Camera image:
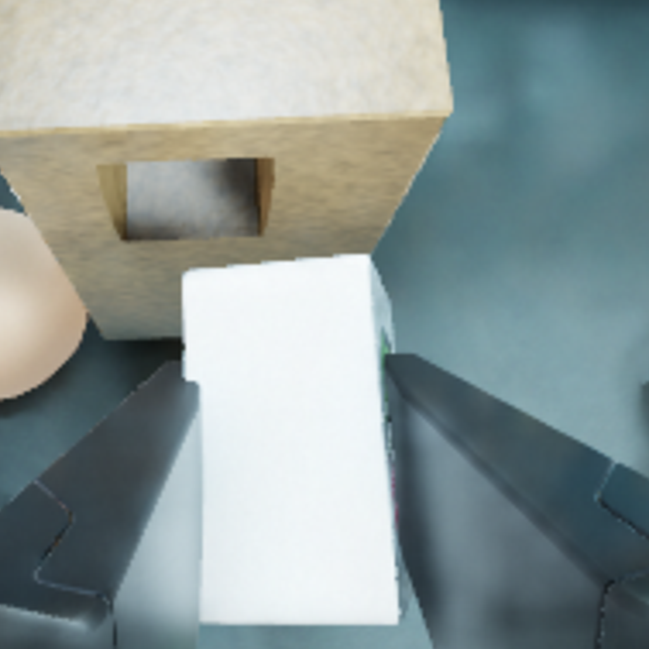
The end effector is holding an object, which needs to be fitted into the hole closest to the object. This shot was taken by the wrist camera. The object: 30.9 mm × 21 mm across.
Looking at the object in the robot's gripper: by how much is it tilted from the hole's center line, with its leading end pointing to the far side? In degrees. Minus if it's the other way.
-3

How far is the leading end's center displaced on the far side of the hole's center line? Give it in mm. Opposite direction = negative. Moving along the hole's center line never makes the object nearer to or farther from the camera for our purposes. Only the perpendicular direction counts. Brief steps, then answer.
Leading end at (296, 285), hole at (188, 204)
Gap along the axis ≈ 14.8 mm
Pushed straight in, it lands at (287, 171)
Its miss has a component of 27.0 px to the near side
Scale that way ≈ 2.62 px/mm
Offset = 27.0 / 2.62 = 10.3 mm
=> -10.3

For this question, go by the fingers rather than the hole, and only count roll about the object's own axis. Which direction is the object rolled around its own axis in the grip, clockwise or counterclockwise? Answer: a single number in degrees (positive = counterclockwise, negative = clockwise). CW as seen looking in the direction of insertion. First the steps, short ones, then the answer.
Across its leading end, its midline runs from (215, 293) to (380, 278)
Square in the fingers, that would run from (213, 289) to (379, 282)
So it's rolled about 13° counterclockwise
=> 13

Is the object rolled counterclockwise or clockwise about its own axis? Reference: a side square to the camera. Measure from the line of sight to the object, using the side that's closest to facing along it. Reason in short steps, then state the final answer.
Across its leading end, its midline runs from (215, 293) to (380, 278)
Square to the camera, that would run from (213, 290) to (380, 281)
So it's rolled about 9° counterclockwise
=> counterclockwise

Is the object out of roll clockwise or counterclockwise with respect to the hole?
counterclockwise

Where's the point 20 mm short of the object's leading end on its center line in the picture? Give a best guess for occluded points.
(307, 455)

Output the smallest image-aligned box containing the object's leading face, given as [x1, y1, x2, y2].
[180, 249, 389, 312]

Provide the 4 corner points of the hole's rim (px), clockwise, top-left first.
(91, 164), (278, 156), (265, 236), (119, 242)

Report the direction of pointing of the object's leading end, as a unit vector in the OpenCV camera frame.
[-0.03, -0.97, 0.26]

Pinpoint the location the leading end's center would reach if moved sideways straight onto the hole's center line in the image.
(192, 310)

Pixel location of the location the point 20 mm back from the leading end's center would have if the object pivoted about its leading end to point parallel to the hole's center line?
(308, 455)
